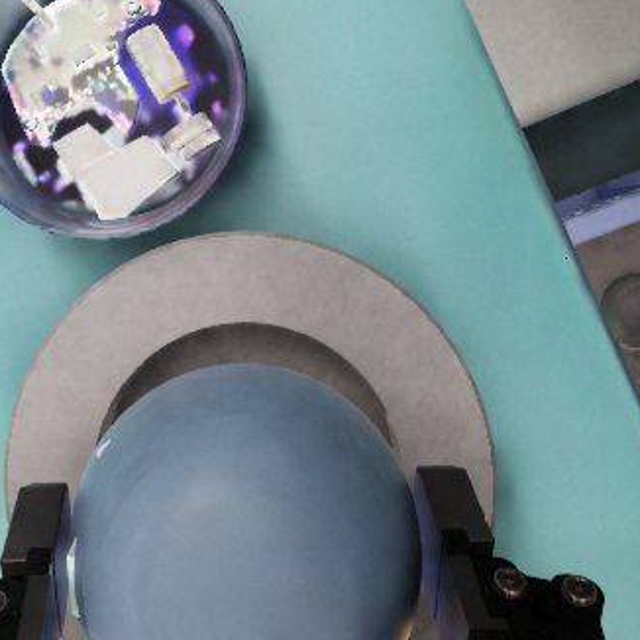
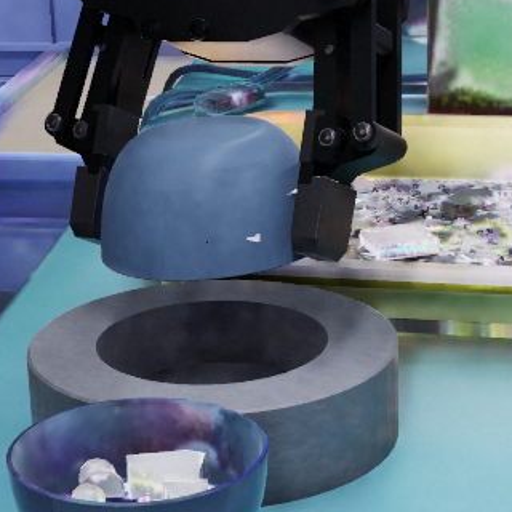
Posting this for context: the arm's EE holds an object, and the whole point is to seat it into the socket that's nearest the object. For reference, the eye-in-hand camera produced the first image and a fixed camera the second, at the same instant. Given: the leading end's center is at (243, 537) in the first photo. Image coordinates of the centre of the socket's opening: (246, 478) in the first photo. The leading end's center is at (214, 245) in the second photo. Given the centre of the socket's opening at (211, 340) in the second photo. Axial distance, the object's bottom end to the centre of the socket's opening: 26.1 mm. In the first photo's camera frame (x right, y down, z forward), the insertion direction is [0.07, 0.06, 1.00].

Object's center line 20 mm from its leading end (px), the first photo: (247, 575)
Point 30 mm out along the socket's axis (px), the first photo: (240, 521)
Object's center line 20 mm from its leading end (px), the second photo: (207, 174)
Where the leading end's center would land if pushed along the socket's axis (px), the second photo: (218, 335)
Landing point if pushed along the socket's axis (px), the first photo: (248, 498)
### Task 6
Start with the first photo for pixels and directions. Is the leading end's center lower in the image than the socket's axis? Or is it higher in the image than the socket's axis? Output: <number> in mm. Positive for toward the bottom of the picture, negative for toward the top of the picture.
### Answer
4
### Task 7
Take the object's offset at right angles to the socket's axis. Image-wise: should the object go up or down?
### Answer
Up
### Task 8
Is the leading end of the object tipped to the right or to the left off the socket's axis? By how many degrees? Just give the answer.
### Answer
Left, 4.1 degrees
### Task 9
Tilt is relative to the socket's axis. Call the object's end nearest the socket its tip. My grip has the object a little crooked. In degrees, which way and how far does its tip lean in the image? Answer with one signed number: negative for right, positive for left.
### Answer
4.1°
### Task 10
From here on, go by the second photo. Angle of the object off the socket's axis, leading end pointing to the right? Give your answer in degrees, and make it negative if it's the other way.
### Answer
3.6
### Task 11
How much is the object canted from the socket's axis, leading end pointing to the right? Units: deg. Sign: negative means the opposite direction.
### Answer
3.6
